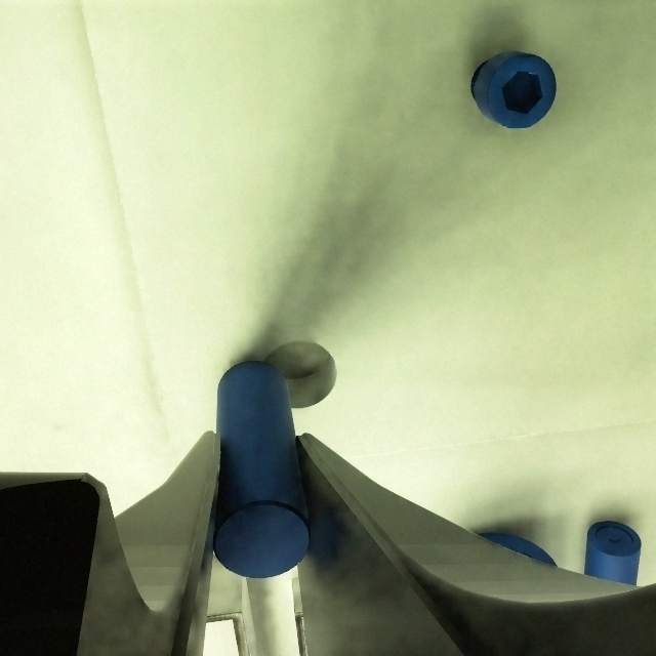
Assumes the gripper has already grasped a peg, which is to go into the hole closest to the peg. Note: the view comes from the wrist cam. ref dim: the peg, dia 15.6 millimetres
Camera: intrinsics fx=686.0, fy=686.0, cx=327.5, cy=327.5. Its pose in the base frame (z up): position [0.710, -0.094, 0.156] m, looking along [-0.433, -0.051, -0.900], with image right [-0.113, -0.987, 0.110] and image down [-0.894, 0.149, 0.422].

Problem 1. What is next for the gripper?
Move the peg 10 mm right and 2 mm towards the camera. Then push it straight in.
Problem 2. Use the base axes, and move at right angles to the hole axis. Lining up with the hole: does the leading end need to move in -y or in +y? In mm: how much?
-y, 11 mm
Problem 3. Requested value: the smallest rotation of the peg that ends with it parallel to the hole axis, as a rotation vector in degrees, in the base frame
[-1, -1, 0]
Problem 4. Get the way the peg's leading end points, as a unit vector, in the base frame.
[-0.02, 0.02, -1.00]
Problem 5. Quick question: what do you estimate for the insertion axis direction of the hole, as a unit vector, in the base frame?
[0.00, 0.00, -1.00]
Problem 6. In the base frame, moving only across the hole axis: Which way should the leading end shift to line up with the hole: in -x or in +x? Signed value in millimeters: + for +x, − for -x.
1
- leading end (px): (252, 391)
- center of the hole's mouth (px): (298, 375)
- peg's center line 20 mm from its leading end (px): (256, 440)
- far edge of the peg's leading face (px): (255, 421)
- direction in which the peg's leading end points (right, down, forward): [-0.13, -0.40, 0.91]
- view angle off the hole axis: 29 degrees
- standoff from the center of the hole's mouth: 2 mm
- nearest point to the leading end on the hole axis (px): (299, 379)
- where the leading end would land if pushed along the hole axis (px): (252, 387)
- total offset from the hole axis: 11 mm
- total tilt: 2 degrees
